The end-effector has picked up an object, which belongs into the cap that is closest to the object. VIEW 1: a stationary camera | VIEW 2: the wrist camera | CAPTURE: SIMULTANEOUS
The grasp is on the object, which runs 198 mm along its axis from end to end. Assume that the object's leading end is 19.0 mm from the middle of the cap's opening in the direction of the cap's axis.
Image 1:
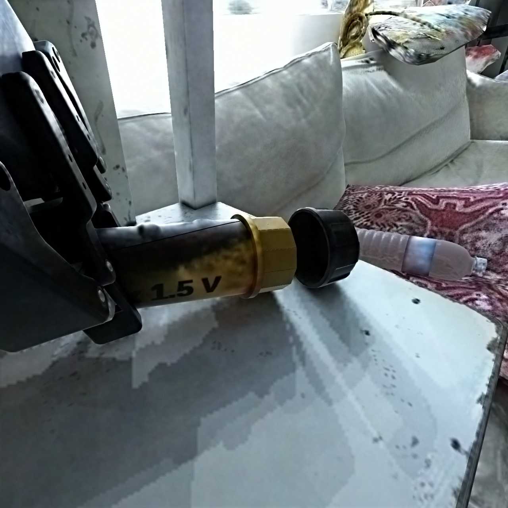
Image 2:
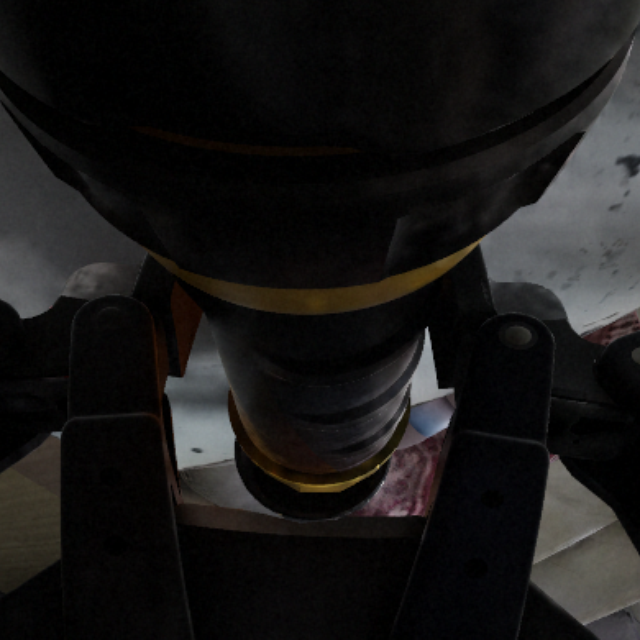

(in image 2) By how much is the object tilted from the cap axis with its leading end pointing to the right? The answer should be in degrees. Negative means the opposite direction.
0
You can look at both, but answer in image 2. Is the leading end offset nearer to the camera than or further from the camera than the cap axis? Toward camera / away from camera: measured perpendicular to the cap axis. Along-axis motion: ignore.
further
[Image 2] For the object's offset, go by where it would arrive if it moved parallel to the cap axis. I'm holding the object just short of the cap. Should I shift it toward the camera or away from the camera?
I should shift it toward the camera.
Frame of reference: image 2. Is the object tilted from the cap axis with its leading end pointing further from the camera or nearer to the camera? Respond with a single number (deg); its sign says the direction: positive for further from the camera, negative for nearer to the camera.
3
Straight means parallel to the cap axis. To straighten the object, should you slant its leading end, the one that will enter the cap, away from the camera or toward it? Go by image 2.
toward
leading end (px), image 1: (276, 252)
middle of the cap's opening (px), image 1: (304, 248)
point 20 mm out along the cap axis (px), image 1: (277, 252)
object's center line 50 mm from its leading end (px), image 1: (199, 261)
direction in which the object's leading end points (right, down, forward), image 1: [0.90, -0.10, 0.43]
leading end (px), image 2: (320, 424)
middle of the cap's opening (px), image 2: (313, 447)
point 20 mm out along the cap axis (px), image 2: (312, 429)
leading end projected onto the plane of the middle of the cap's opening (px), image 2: (320, 441)
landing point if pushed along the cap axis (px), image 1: (302, 248)
